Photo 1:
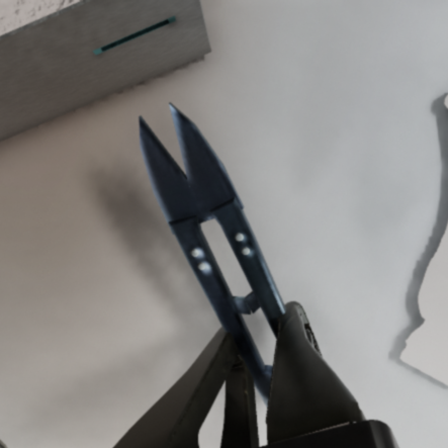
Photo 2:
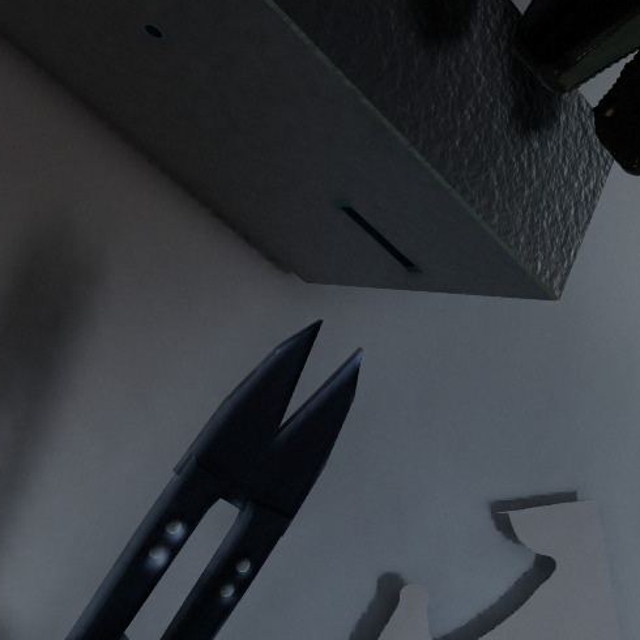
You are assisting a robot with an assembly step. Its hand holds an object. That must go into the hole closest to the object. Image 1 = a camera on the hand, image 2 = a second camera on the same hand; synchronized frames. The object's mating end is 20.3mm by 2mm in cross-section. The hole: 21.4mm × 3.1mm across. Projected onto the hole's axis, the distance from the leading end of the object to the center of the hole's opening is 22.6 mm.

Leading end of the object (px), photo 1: (154, 109)
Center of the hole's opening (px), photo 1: (134, 35)
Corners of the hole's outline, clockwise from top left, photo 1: (99, 48), (167, 19), (169, 23), (102, 51)
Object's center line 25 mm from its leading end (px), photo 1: (192, 187)
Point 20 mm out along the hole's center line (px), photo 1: (162, 100)
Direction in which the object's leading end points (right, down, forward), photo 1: [-0.39, -0.86, -0.34]
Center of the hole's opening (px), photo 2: (378, 237)
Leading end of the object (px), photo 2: (341, 333)
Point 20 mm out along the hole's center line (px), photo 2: (336, 325)
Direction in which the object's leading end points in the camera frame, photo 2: [0.55, -0.83, 0.11]
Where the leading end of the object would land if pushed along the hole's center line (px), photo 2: (390, 230)
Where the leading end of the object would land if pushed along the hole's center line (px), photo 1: (121, 32)
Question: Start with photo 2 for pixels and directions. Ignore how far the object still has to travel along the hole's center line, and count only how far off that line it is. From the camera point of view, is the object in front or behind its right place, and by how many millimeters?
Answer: In front, 5.8 mm
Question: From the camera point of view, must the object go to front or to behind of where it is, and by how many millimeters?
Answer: To behind, 5.8 mm
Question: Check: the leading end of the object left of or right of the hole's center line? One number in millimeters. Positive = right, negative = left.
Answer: 1.5
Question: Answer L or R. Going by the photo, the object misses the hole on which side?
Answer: R
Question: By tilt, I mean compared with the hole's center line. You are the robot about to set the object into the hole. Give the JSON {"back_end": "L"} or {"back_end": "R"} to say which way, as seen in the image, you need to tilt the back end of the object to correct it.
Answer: {"back_end": "R"}
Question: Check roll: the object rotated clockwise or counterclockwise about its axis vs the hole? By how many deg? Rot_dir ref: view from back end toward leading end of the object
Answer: 13° counterclockwise
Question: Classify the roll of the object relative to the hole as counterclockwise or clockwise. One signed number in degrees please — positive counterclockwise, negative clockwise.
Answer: 13
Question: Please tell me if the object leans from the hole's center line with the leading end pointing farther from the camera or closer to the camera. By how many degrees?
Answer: 12° closer
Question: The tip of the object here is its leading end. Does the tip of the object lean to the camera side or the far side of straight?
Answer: It leans to the camera side, by 12°.
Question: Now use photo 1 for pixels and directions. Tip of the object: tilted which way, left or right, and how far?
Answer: 3° to the left
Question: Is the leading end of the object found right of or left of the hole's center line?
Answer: Left
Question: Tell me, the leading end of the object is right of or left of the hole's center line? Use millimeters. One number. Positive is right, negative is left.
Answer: -3.0
